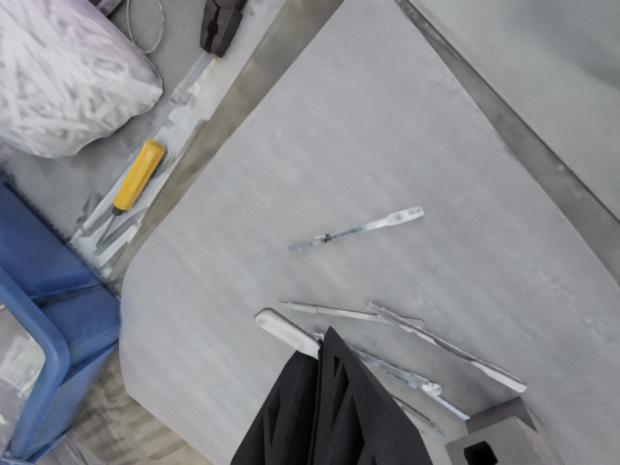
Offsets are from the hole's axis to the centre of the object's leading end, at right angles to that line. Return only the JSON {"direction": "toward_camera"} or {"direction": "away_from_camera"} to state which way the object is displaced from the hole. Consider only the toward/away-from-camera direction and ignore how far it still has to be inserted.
{"direction": "away_from_camera"}
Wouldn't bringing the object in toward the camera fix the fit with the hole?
Yes
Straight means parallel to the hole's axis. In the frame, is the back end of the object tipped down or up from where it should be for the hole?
up
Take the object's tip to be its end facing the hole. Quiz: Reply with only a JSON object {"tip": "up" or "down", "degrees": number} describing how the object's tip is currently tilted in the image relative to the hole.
{"tip": "down", "degrees": 4}
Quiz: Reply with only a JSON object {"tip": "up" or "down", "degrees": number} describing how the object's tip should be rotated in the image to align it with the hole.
{"tip": "up", "degrees": 4}
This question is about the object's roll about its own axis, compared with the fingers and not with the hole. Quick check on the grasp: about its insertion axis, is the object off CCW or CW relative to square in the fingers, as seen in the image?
CCW
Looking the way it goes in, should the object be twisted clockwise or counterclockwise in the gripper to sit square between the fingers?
It should be twisted clockwise in the gripper.
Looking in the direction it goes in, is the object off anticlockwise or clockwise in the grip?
anticlockwise
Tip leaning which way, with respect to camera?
Toward the camera.
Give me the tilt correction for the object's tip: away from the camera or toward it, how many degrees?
Away from the camera, 4°
